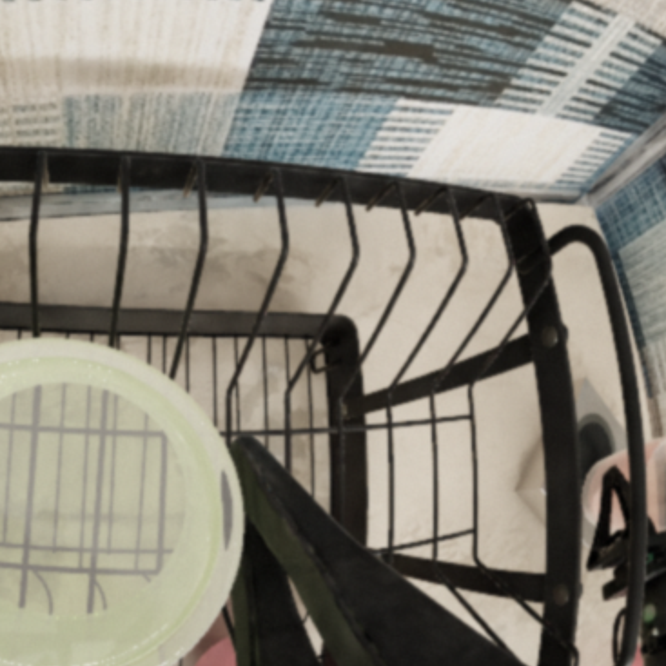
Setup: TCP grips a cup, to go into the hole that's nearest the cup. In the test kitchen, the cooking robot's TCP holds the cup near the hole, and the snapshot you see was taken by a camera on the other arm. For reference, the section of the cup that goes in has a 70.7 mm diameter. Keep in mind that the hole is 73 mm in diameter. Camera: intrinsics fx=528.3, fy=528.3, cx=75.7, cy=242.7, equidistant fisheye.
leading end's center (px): (603, 491)
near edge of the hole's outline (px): (572, 462)
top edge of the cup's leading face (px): (604, 458)
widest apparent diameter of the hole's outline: 77 px
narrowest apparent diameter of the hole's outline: 40 px
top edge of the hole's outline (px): (592, 421)
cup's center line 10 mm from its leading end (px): (609, 491)
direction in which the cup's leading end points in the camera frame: [0.21, 0.39, 0.90]
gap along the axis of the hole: 16.1 mm
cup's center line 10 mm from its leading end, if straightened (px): (611, 490)
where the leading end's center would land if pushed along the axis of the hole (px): (590, 493)
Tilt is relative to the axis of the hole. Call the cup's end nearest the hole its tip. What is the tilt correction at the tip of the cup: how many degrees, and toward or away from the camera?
12° toward the camera
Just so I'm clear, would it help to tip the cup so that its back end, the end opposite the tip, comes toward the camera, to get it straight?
No
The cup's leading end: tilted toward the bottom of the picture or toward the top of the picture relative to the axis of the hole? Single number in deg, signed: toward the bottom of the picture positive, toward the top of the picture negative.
-3
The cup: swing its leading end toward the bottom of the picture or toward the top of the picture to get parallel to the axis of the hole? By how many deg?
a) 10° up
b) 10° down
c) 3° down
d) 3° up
c
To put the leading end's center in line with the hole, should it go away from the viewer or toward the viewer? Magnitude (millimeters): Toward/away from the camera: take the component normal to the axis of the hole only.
Hard to tell from this view: somewhere between 7.0 mm toward and 7.0 mm away. A closer look or another angle would help.
